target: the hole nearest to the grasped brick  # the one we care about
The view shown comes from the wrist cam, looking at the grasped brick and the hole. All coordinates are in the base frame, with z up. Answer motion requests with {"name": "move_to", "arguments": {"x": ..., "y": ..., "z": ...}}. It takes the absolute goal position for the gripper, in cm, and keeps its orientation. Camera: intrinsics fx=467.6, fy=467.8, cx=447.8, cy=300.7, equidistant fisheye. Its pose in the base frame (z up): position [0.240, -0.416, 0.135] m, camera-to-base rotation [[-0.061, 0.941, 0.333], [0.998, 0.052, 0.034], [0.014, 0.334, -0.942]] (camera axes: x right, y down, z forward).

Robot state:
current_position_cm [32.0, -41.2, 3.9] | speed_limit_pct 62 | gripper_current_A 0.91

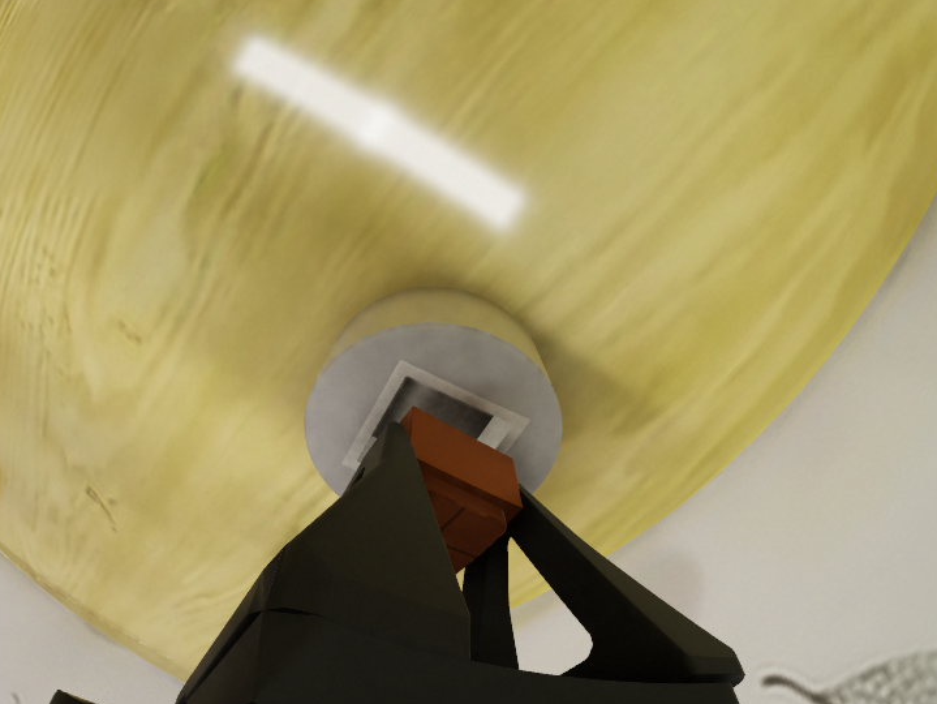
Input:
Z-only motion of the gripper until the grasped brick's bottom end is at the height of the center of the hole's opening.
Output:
{"name": "move_to", "arguments": {"x": 32.0, "y": -41.2, "z": 3.2}}
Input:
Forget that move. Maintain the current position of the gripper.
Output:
{"name": "move_to", "arguments": {"x": 32.0, "y": -41.2, "z": 3.9}}
